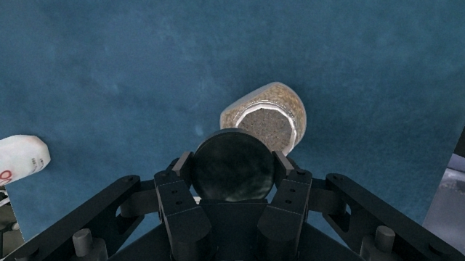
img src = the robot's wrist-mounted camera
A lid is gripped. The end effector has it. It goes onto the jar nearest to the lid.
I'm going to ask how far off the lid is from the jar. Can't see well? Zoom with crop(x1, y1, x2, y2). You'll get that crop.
crop(130, 60, 320, 250)
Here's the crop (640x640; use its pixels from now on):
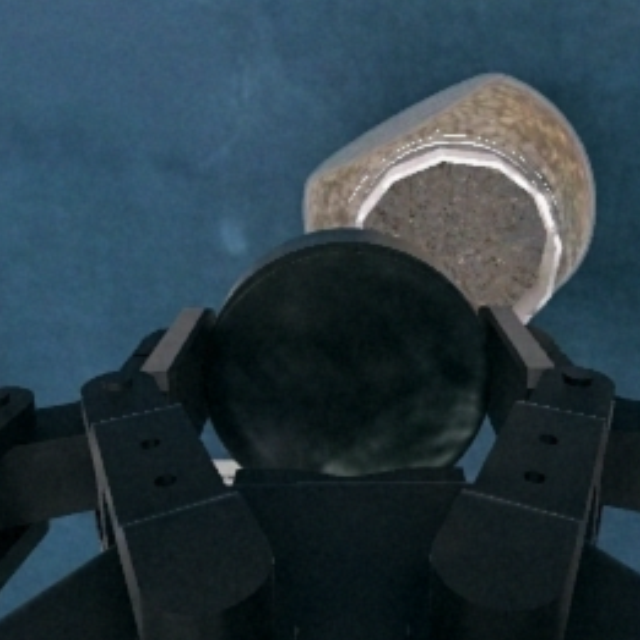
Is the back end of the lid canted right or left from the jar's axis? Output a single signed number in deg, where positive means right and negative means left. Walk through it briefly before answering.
Leading end at (346, 356)
10 mm back along its center line: (347, 374)
If it were straight, that would be at (342, 377)
The difference has a component of 4.6 px right
At about 4.49 px/mm, that's 4.6 / 4.49 = 1.0 mm
Its back end leans asin(1.0 / 10) = 6° that way, so its leading end points left
Answer: 6
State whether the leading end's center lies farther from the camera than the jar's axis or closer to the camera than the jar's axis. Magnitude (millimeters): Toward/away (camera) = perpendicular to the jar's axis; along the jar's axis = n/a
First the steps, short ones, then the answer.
Leading end at (346, 356), jar at (454, 259)
Gap along the axis ≈ 30.0 mm
Pushed straight on, it lands at (356, 306)
Its miss has a component of 49.6 px farther from the camera
Scale that way ≈ 3.38 px/mm
Offset = 49.6 / 3.38 = 14.7 mm
Answer: farther, 14.7 mm
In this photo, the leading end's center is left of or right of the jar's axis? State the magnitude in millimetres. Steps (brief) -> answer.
Leading end at (346, 356), jar at (454, 259)
Gap along the axis ≈ 30.0 mm
Pushed straight on, it lands at (356, 306)
Its miss has a component of 96.3 px left
Scale that way ≈ 3.65 px/mm
Offset = 96.3 / 3.65 = 26.4 mm
Answer: left, 26.4 mm
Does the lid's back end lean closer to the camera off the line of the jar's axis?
yes
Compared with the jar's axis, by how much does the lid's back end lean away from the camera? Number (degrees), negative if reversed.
-4
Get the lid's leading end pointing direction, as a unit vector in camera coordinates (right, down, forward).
[-0.01, -0.23, 0.97]
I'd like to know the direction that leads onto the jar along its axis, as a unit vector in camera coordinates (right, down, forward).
[0.09, -0.30, 0.95]
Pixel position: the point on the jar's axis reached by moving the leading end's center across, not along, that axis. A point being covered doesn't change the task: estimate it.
(462, 302)
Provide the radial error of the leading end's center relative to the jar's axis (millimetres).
30.2 mm
